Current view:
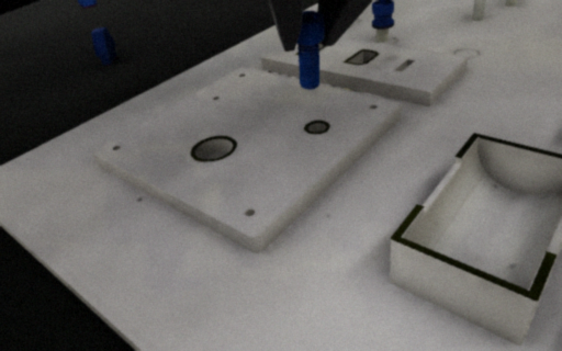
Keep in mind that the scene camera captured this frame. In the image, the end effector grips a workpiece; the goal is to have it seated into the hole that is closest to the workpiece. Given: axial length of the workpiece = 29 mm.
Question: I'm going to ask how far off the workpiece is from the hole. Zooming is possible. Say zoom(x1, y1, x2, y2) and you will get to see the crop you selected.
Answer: zoom(190, 0, 390, 200)
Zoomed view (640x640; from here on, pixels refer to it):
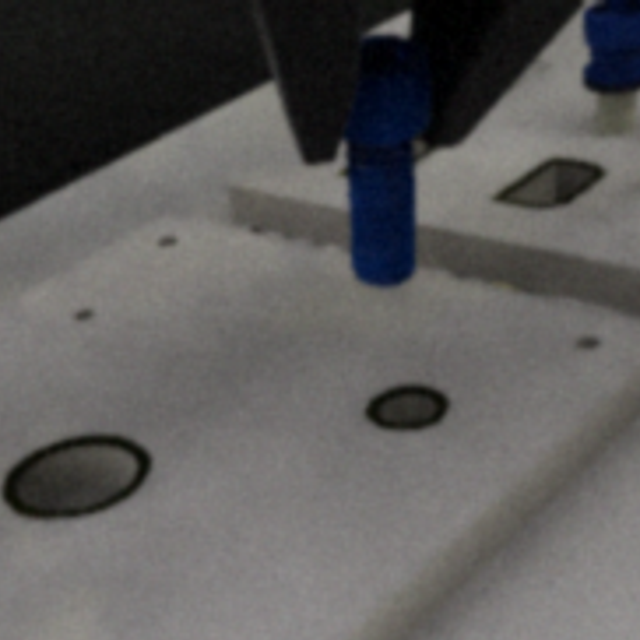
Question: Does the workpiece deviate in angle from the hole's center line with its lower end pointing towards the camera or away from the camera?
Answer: Away
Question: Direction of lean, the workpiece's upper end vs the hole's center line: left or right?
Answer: Right
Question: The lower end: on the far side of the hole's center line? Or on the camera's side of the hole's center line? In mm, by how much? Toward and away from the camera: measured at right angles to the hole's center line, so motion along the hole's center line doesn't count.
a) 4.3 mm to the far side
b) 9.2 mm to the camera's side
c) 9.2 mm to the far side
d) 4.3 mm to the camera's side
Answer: b
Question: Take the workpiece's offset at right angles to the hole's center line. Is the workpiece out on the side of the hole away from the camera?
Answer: No
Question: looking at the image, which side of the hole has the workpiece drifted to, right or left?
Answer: left
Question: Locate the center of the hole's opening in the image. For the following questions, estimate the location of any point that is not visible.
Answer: [407, 407]
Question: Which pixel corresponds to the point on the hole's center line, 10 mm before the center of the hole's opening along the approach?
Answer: [402, 347]
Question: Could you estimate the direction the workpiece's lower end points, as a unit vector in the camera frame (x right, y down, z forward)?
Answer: [0.08, 0.73, 0.68]
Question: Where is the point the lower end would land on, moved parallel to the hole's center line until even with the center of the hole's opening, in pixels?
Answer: [398, 442]
